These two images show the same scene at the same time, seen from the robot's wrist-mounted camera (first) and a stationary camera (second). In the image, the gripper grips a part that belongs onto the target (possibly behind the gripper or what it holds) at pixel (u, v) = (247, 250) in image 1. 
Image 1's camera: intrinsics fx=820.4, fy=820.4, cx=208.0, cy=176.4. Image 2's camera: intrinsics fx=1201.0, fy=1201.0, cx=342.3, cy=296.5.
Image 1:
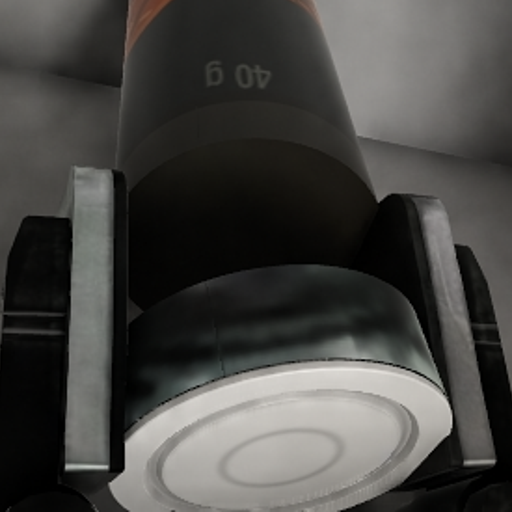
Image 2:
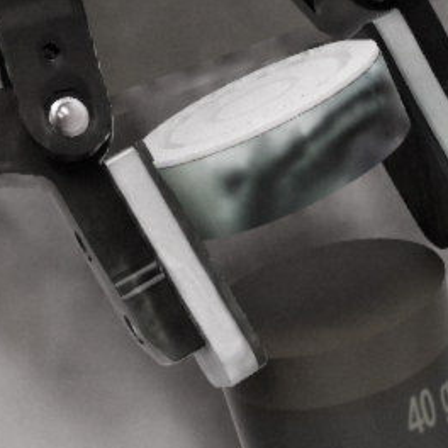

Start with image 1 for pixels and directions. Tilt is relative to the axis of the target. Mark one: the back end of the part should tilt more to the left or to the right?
left
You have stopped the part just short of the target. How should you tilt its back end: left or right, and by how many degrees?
Left, 5.2°
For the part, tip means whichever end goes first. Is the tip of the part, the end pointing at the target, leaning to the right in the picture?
No
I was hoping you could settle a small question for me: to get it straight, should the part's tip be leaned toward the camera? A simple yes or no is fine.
No
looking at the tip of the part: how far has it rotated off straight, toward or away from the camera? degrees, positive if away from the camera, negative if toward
-8.8°
